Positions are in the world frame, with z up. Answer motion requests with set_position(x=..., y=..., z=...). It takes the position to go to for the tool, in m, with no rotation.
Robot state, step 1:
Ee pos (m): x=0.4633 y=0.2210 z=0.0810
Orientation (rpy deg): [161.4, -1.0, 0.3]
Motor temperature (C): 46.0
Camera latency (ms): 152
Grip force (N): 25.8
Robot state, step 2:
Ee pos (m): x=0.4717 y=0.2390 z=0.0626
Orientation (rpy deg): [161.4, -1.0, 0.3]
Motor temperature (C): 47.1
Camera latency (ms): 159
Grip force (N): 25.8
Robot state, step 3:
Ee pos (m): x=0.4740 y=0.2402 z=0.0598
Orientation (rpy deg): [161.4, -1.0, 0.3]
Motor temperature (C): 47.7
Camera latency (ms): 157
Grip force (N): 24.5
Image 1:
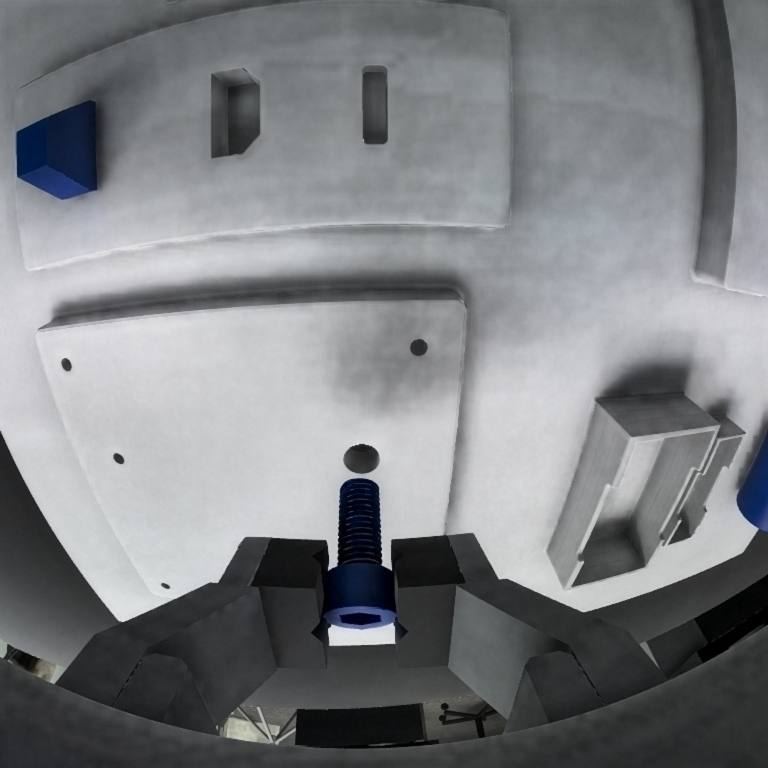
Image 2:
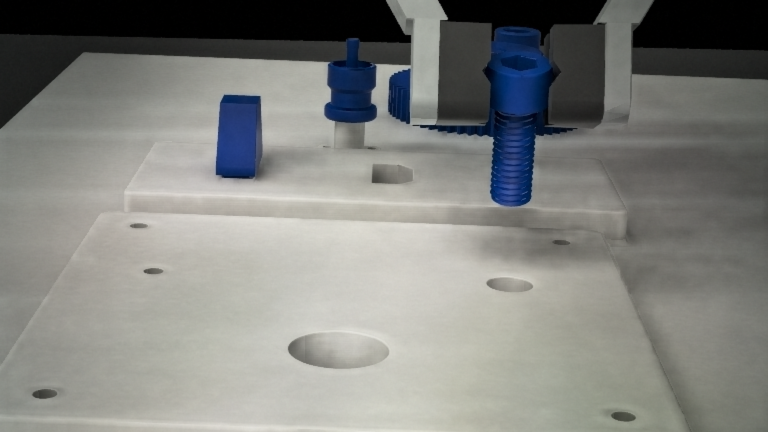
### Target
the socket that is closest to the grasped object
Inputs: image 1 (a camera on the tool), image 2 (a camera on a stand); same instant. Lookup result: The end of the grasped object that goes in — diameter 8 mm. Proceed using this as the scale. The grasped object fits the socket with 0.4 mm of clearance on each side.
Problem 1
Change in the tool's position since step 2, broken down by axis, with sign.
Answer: x=0.0023 y=0.0012 z=-0.0028

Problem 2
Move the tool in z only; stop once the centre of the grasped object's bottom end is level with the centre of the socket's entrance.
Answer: set_position(x=0.4740, y=0.2402, z=0.0435)
